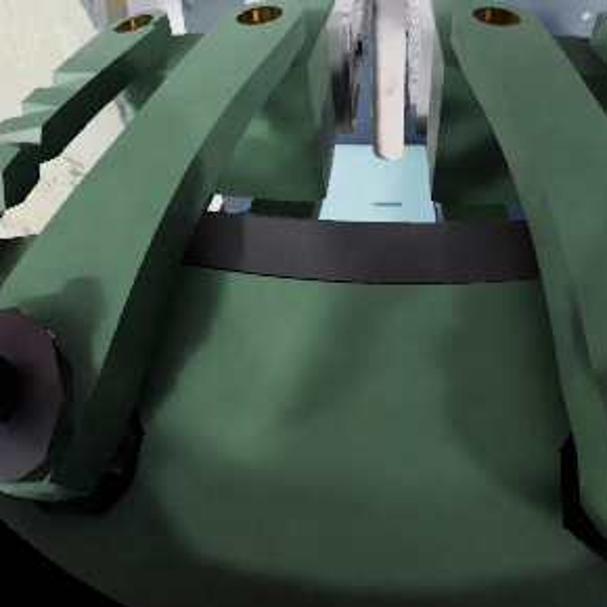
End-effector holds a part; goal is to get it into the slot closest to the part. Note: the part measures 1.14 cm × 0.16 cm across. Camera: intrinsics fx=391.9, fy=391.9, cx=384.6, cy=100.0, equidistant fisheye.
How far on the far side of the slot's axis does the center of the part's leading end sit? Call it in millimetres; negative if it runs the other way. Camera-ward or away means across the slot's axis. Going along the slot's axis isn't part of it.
-3.4
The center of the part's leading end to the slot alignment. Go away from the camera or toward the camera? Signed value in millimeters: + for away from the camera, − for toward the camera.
3.4
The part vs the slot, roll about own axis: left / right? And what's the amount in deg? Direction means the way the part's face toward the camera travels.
Hard to tell from this view: probably between 25.0 degrees left and 4.0 degrees right. I'd look again from closer, or from another side.
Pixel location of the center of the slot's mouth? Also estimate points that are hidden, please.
x=386, y=204
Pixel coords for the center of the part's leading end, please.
x=387, y=159
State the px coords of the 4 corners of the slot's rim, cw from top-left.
x=371, y=201, x=401, y=202, x=401, y=206, x=371, y=206
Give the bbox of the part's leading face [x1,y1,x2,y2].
[375, 157, 400, 162]
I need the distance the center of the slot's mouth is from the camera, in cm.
16.8 cm
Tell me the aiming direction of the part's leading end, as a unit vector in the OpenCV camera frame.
[0.00, 0.90, 0.43]
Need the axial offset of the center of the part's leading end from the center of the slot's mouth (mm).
25.2 mm
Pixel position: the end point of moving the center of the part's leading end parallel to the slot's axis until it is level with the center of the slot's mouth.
x=387, y=209
